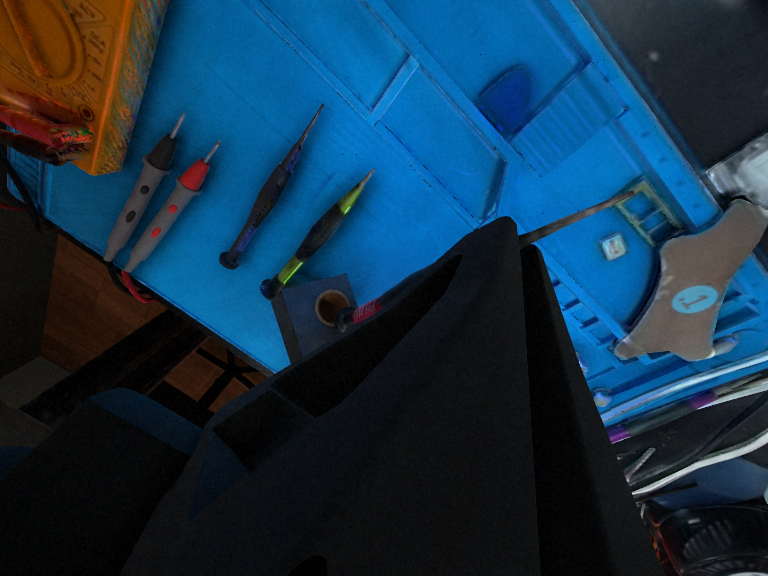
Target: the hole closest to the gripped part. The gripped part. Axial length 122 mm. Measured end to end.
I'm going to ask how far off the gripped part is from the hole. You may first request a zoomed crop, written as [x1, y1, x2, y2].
[310, 270, 410, 370]
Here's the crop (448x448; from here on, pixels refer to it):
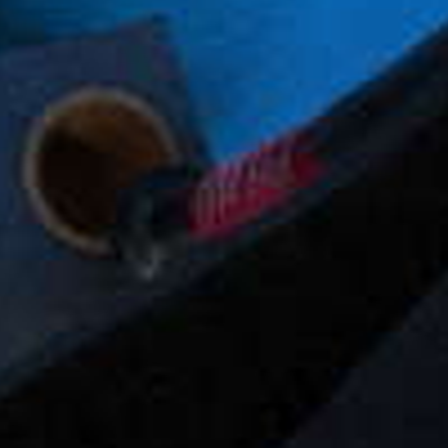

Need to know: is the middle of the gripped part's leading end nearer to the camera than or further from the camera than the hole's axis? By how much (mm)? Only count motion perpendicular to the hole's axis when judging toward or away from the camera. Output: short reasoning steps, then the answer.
Leading end at (160, 234), hole at (105, 169)
Gap along the axis ≈ 3.6 mm
Pushed straight in, it lands at (149, 237)
Its miss has a component of 14.3 px further from the camera
Scale that way ≈ 7.93 px/mm
Offset = 14.3 / 7.93 = 1.8 mm
Answer: further, 1.8 mm

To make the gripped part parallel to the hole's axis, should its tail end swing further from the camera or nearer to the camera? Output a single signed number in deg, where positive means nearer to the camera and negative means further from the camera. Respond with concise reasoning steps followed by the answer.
If it were straight, the gripped part would be seen about 22° from end-on
It's seen about 27° from end-on
Its tail end leans 27 - 22 = 5° further from the camera, so its leading end points nearer to the camera
Answer: 5

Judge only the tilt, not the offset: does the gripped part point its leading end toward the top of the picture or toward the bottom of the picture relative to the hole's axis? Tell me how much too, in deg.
down, 2 degrees

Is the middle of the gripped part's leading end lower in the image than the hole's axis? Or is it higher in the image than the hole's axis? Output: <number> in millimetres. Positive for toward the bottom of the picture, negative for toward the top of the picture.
9.6

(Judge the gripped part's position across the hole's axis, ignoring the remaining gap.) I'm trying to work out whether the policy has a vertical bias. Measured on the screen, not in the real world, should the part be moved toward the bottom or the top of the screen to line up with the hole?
Top
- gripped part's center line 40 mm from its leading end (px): (342, 152)
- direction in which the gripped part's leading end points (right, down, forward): [-0.53, 0.29, 0.80]
